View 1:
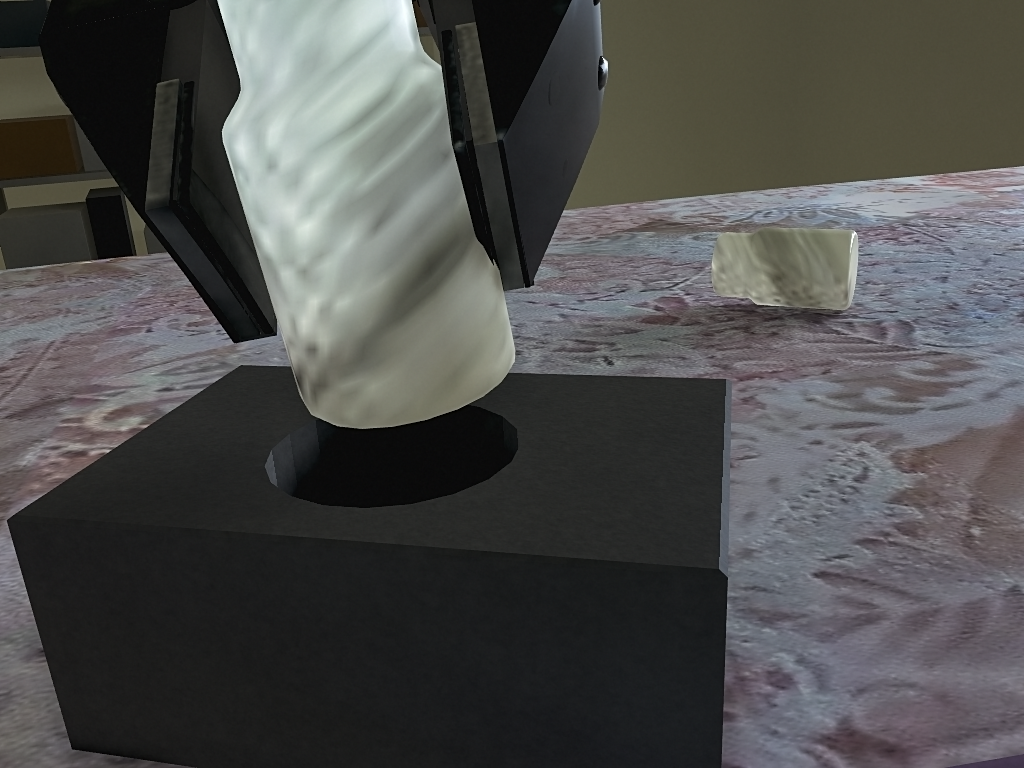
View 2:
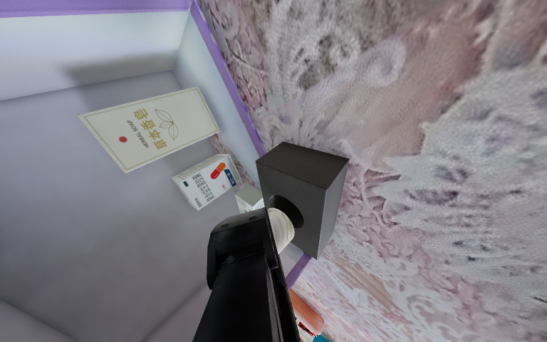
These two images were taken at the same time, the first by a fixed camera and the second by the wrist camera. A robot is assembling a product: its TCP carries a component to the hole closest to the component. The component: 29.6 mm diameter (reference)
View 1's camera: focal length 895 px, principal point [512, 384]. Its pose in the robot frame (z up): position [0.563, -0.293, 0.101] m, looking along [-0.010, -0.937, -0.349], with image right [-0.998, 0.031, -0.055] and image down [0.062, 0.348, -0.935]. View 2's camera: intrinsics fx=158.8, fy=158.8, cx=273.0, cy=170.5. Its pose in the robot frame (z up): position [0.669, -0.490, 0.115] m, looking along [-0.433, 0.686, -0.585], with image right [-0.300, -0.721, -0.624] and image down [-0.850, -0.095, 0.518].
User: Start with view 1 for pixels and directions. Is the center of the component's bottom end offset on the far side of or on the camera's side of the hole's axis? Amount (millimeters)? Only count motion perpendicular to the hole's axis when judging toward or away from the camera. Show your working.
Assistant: View 1: leading end at [413, 386], hole at [394, 447]
View 2: leading end at [281, 222], hole at [285, 211]
Let g be the gap along the axis, d the offset away from view 1's camera, and s the offset to the right in view 1
s ≈ 3.5 mm
In view 1 it looks 8.0 mm out along the axis: 0.91 g + 0.4 d - 0.01 s = 8.0
In view 2 it looks 8.5 mm out along the axis: 0.88 g - 0.36 d + 0.32 s = 8.5
Solving: g = 8.6 mm, d = 0.5 mm
=> Far side, 0.5 mm
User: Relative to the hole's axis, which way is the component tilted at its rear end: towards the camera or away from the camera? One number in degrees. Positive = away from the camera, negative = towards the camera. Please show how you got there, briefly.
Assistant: If it were straight, the component would be seen about 70° from end-on
It's seen about 69° from end-on
Its rear end leans 70 - 69 = 1° towards the camera, so its leading end points away from the camera
=> -1
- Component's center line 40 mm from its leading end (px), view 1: [338, 88]
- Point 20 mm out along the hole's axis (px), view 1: [379, 310]
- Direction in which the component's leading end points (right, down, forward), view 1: [0.19, 0.91, 0.37]
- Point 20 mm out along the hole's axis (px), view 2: [270, 229]
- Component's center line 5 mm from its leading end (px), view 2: [277, 226]
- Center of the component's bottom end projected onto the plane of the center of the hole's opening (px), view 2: [287, 215]
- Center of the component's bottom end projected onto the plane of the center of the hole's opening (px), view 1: [418, 443]
